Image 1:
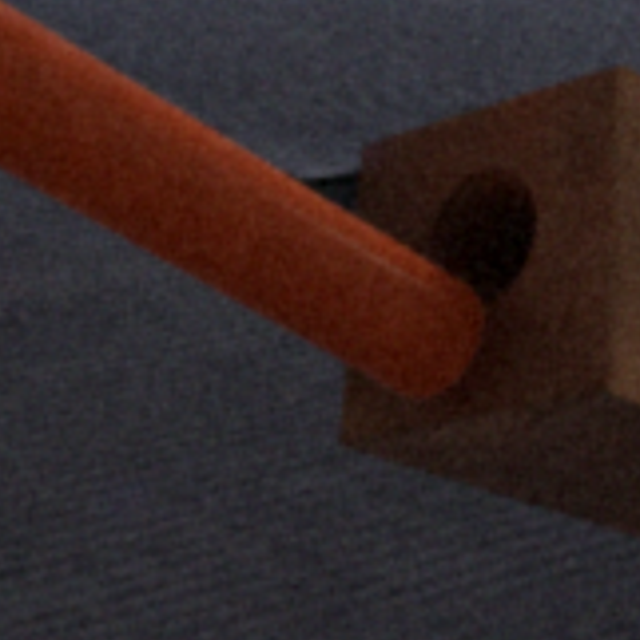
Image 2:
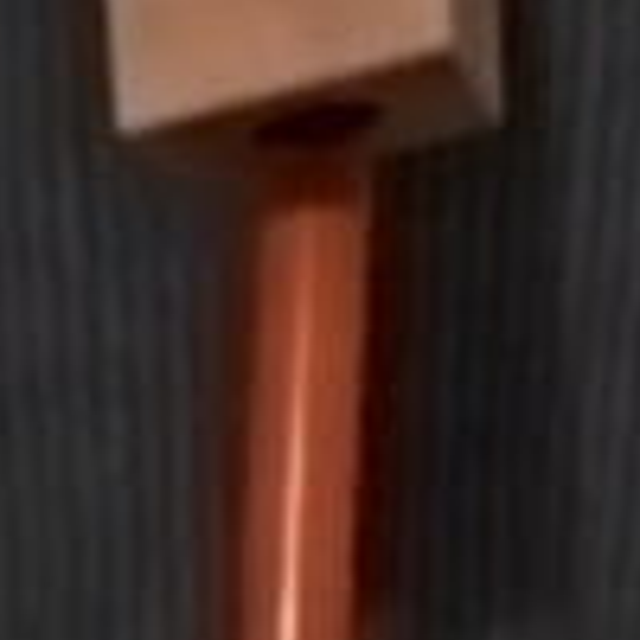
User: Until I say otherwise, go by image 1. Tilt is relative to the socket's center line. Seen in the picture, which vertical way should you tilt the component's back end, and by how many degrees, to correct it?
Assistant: Down, 8.4°

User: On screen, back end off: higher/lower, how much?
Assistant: Higher, 8.4°

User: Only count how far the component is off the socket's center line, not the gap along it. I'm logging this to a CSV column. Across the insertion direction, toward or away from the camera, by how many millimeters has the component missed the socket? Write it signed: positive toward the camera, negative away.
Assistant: 1.4

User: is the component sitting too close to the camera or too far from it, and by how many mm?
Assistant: too close to the camera, 1.4 mm

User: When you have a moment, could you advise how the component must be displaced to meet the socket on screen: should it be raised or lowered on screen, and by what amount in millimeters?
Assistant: Raised, 7.2 mm

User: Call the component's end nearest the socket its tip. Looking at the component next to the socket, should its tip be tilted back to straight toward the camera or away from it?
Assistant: Its tip should be tilted back away from the camera.

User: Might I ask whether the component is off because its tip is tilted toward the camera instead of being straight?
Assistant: Yes

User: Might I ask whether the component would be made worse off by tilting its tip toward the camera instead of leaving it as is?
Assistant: Yes
